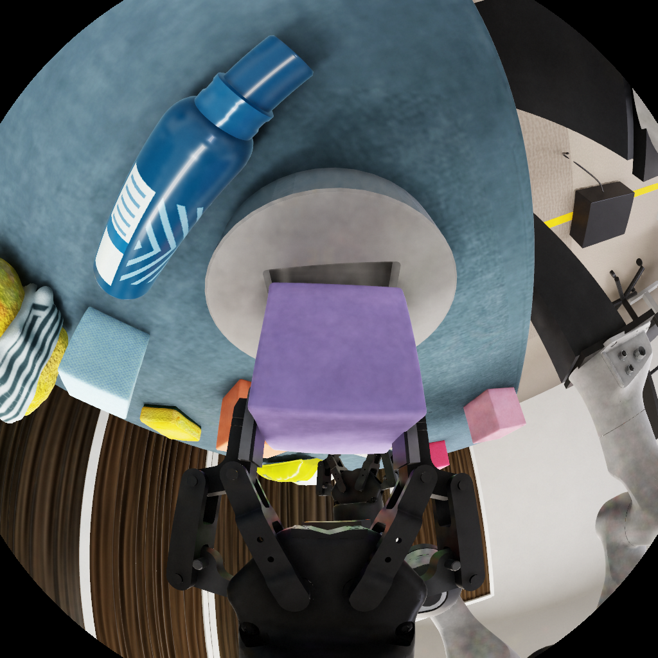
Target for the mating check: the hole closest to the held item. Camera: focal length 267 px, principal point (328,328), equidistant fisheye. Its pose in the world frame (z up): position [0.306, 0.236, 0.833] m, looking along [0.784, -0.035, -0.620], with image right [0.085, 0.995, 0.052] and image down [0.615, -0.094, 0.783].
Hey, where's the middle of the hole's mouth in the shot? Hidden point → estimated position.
(333,312)
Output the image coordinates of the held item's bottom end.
(333,324)
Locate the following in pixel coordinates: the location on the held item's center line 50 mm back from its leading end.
(333,401)
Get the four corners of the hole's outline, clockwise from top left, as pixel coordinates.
(260,269), (401,261), (385,343), (283,349)
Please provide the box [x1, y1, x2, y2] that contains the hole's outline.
[260, 261, 401, 349]
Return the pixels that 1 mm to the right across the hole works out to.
1.7
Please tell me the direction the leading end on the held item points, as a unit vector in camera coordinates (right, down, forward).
[0.01, -0.79, 0.61]
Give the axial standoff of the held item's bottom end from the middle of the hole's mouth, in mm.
3.9 mm
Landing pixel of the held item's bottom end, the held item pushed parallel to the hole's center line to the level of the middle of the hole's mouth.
(332,319)
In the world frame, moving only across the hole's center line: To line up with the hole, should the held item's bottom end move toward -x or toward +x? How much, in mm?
-x, 7.2 mm
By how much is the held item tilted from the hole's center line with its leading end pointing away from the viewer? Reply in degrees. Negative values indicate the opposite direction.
0
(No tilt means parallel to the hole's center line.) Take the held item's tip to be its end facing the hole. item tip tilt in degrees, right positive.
4
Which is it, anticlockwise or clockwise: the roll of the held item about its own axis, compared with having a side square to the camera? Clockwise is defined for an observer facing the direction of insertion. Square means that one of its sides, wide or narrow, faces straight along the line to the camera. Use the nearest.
Clockwise
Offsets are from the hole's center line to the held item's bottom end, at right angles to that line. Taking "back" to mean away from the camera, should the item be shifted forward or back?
forward
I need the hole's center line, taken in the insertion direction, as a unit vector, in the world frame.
[0.00, 0.00, -1.00]
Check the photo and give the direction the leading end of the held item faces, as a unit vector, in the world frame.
[-0.01, 0.07, -1.00]
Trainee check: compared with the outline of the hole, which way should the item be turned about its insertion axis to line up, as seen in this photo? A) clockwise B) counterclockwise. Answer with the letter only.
B
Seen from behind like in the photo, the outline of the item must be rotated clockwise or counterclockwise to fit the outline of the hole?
counterclockwise
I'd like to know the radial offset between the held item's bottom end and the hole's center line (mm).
7.2 mm
